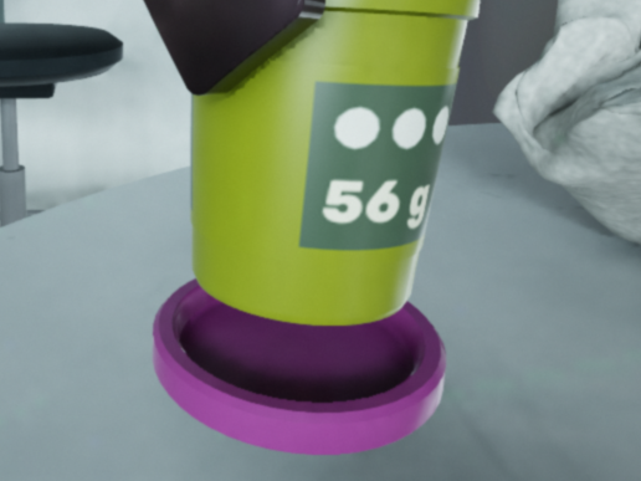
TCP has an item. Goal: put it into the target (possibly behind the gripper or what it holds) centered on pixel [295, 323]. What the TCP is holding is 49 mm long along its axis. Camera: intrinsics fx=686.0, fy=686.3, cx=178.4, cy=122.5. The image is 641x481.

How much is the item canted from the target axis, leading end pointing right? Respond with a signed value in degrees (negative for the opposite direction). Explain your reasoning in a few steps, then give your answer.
Leading end at (297, 280)
30 mm back along its center line: (312, 109)
If it were straight, that would be at (307, 112)
The difference has a component of 4.6 px right
At about 6.15 px/mm, that's 4.6 / 6.15 = 0.7 mm
Its upper end leans asin(0.7 / 30) = 1° that way, so its leading end points left
Final answer: -1

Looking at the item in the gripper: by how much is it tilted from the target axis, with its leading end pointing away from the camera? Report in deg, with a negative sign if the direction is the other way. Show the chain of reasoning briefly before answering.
Leading end at (297, 280)
30 mm back along its center line: (312, 109)
If it were straight, that would be at (307, 112)
The difference has a component of 4.3 px away from the camera
At about 1.36 px/mm, that's 4.3 / 1.36 = 3.2 mm
Its upper end leans asin(3.2 / 30) = 6° that way, so its leading end points toward the camera
Final answer: -6

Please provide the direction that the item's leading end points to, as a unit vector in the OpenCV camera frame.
[-0.05, 0.99, 0.15]

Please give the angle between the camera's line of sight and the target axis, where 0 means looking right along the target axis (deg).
60 degrees

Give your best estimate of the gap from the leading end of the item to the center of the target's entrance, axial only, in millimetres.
8.3 mm

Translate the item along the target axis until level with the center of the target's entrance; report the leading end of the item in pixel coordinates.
(295, 323)
